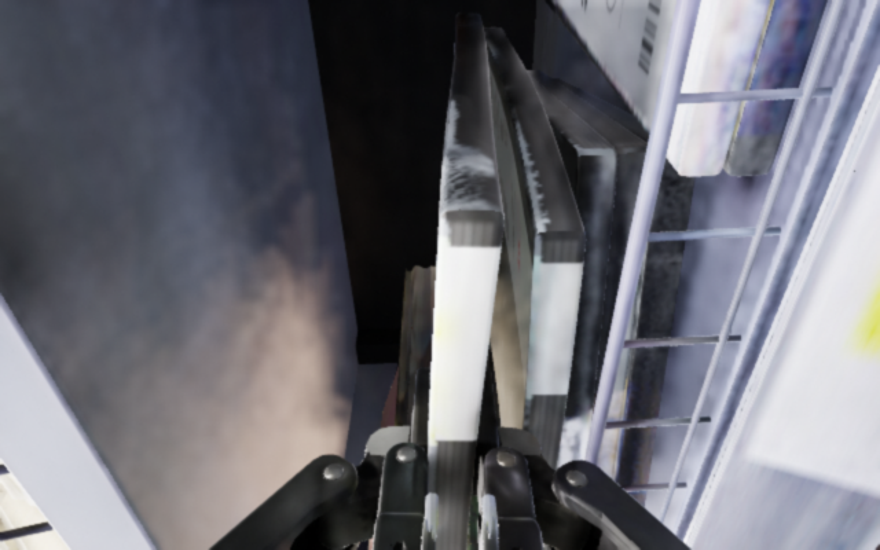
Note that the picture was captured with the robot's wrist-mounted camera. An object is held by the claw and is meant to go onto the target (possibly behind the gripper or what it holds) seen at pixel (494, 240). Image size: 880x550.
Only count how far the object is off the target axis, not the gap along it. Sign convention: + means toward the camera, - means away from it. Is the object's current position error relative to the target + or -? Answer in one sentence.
The error is +.
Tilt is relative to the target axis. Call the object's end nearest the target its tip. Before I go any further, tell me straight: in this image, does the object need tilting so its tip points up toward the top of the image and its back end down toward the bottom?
Yes
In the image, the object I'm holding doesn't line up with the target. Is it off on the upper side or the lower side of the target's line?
lower
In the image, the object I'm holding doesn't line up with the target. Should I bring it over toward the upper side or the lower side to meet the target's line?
upper
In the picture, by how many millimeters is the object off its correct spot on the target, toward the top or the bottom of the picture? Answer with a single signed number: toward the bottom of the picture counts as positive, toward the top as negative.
+4.9 mm
